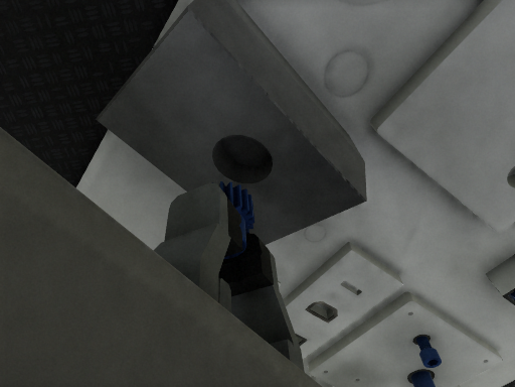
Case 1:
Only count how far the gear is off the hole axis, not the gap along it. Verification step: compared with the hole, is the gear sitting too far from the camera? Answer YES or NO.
YES
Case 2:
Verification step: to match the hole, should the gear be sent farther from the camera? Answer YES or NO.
NO
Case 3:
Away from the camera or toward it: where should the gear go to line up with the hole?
Toward it
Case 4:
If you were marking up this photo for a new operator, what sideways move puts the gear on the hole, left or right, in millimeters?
Right, 1 mm
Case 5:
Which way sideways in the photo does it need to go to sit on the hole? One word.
right
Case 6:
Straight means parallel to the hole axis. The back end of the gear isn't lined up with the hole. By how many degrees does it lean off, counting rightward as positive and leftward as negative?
+15°
